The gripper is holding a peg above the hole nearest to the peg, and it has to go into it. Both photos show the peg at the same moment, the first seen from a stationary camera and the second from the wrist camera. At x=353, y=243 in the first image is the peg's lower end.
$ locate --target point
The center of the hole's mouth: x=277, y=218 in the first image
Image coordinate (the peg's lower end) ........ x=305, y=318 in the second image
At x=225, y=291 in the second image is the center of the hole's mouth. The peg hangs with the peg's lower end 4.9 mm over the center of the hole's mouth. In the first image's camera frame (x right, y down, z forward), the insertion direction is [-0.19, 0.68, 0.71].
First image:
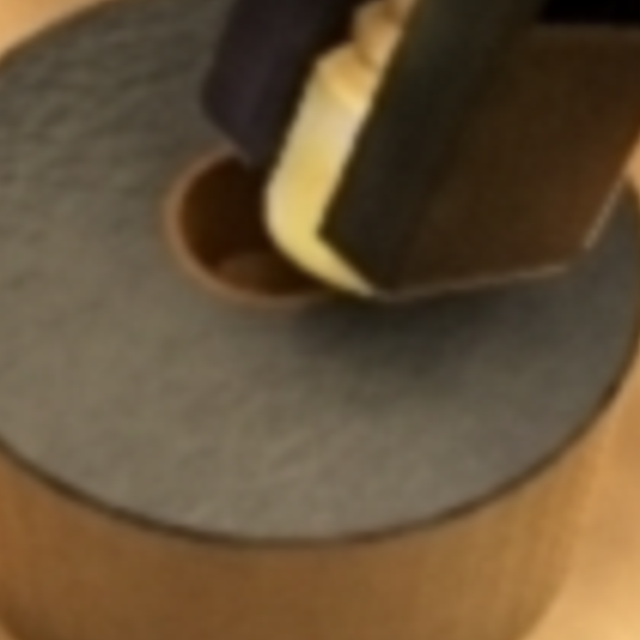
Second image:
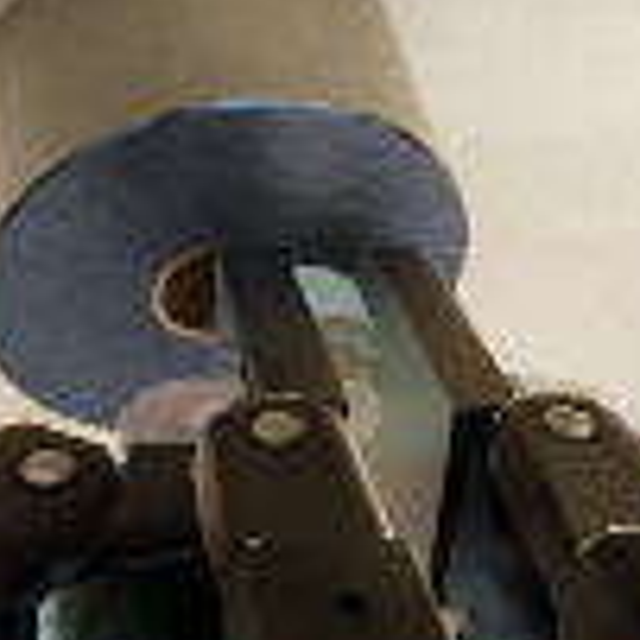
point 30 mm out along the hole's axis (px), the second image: x=274, y=517
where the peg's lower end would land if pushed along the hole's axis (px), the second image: x=297, y=285
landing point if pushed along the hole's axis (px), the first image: x=348, y=287

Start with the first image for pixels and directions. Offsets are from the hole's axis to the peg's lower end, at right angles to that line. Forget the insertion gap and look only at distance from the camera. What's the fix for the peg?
Move it away from the camera.

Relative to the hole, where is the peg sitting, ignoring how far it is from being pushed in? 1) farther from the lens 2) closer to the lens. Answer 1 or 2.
2

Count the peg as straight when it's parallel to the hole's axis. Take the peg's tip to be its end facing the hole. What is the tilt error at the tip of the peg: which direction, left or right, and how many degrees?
Left, 14°

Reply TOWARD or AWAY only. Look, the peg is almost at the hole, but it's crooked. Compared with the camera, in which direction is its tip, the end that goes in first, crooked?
TOWARD

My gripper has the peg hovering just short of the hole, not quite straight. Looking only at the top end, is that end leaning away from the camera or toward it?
Away from the camera.

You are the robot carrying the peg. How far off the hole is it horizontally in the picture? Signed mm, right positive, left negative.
+5.6 mm
